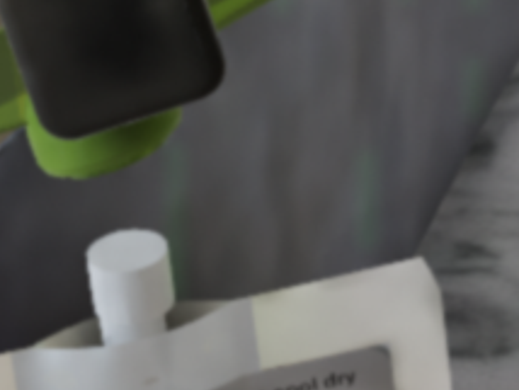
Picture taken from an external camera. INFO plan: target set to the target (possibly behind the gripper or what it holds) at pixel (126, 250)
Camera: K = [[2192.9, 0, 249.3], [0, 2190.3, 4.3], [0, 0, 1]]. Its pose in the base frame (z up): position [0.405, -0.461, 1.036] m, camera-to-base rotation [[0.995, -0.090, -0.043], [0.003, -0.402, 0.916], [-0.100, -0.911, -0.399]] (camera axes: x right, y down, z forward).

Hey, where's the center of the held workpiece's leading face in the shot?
(118, 153)
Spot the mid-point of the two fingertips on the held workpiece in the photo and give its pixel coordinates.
(137, 81)
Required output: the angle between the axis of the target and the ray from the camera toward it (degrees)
61
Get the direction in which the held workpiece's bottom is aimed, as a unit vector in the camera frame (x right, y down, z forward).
[0.35, 0.91, 0.24]
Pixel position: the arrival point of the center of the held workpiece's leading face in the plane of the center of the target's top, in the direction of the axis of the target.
(131, 249)
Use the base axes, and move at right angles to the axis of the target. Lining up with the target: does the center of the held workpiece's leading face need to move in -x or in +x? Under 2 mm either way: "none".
none
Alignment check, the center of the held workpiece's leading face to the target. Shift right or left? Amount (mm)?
1 mm left
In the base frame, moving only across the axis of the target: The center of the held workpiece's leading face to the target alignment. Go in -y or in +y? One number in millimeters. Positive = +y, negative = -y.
0
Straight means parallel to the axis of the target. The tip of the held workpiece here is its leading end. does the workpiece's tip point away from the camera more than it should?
no
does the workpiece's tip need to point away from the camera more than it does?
yes
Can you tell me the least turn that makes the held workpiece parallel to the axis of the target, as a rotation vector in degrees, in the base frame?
[8, 15, 0]
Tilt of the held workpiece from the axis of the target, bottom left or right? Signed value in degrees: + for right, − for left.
14
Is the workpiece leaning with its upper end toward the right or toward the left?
Its upper end is leaning toward the left.
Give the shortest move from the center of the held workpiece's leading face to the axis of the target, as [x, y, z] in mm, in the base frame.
[-0.5, -0.1, 0.0]
